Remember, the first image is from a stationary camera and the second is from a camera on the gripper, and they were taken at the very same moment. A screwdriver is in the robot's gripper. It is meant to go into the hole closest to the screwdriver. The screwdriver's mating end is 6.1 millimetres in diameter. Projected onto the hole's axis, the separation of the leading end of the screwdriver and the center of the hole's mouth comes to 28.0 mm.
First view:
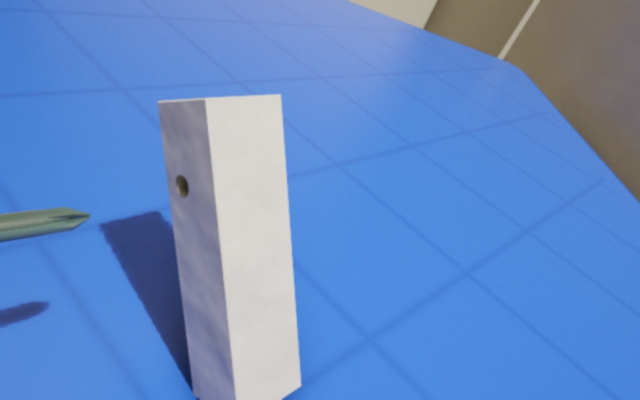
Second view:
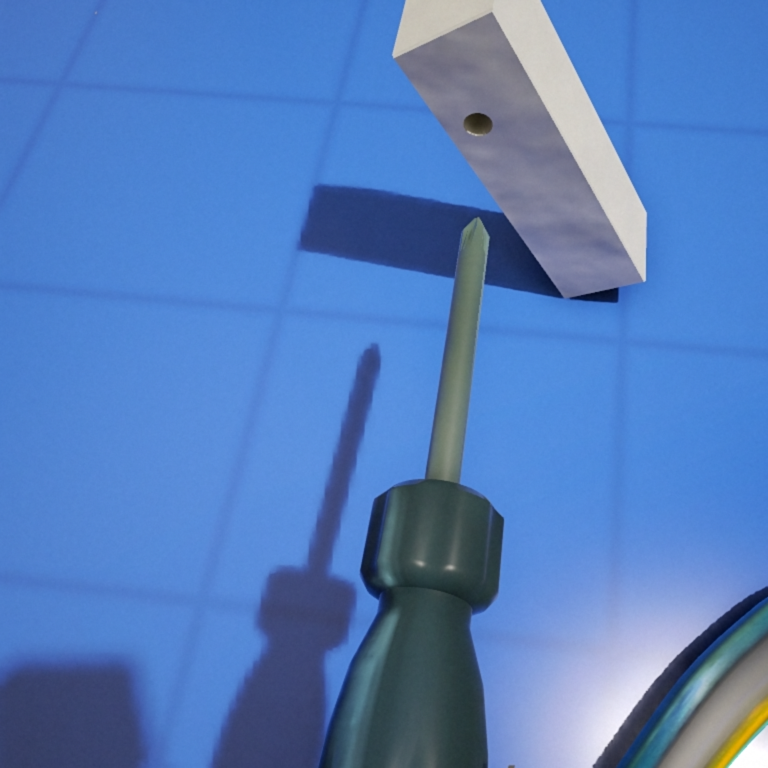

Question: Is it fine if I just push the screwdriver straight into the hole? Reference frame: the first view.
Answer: Not yet. Tilt the screwdriver's back end 4° down in the image and 5° away from the camera, pivoting on its leading end. Move the screwdriver 3 mm up in the image and 2 mm away from the camera. Then slide it straight in.
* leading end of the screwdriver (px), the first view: [89, 215]
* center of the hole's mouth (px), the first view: [181, 186]
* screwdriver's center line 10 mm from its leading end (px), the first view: [46, 221]
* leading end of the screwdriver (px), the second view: [477, 219]
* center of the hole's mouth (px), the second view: [477, 124]
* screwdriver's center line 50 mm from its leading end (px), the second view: [452, 410]
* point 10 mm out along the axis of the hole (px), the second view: [473, 155]
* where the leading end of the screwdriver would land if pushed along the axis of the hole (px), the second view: [490, 128]
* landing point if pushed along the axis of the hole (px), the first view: [187, 194]
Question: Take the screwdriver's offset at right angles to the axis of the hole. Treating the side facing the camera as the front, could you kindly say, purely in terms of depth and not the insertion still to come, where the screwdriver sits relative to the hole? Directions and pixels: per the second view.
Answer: Behind it
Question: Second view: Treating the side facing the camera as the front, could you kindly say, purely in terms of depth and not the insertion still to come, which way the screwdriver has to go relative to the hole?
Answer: Toward the front
